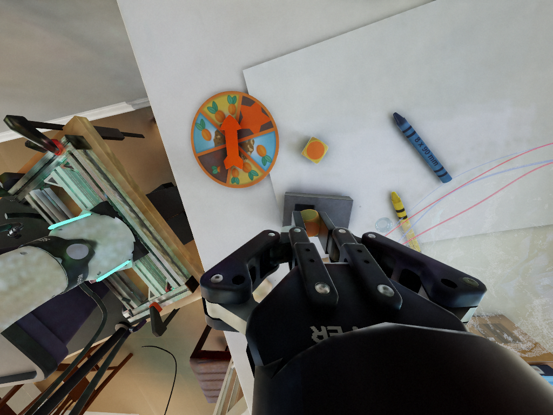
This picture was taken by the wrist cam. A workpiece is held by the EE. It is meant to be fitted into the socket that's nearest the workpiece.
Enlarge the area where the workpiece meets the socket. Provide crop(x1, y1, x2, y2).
crop(240, 160, 340, 260)
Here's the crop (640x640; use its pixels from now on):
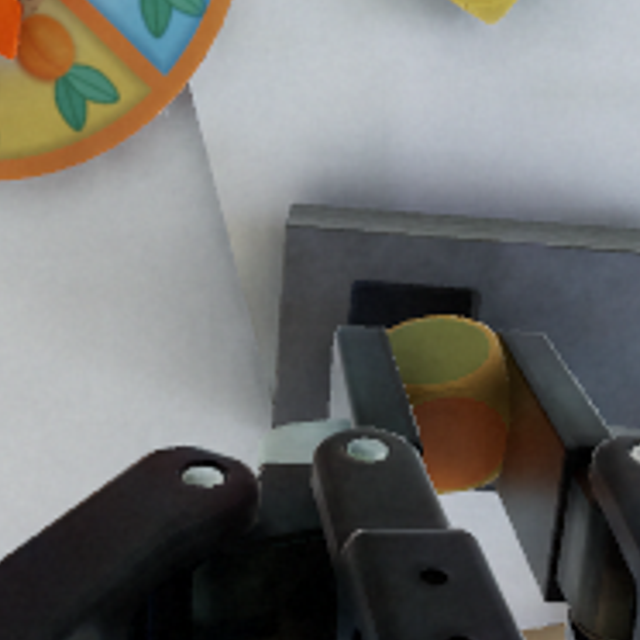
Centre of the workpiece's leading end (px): (429, 366)
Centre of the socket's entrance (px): (410, 345)
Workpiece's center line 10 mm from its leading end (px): (439, 405)
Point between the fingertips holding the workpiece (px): (432, 388)
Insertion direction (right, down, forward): [0.11, -0.30, 0.95]
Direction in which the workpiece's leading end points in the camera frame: [0.00, -0.52, 0.86]
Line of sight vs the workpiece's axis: 35°
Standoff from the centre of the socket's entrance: 13 mm
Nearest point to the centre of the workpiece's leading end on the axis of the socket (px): (413, 374)
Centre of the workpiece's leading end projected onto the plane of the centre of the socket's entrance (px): (425, 338)
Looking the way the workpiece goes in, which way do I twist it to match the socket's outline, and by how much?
Clockwise, 13°
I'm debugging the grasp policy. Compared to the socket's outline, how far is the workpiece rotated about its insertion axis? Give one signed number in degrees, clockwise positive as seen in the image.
-13°
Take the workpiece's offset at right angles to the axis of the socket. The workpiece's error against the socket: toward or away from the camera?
Toward
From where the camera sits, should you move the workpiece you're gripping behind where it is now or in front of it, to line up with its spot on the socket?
Behind
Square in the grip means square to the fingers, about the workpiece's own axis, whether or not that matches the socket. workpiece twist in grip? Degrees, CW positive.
-13°
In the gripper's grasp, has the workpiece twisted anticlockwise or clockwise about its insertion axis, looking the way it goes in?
Anticlockwise
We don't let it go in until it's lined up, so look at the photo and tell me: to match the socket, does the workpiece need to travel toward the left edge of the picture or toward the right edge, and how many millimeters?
Toward the left edge, 3 mm
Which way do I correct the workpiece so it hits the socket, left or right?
left
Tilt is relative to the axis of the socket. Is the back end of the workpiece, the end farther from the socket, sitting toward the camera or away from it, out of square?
Away from it
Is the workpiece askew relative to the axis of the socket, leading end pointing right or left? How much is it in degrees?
4° left
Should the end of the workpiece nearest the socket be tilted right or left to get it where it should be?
right
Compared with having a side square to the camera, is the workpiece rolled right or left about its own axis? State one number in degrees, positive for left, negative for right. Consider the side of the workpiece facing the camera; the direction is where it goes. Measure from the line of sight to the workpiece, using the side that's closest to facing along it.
-6
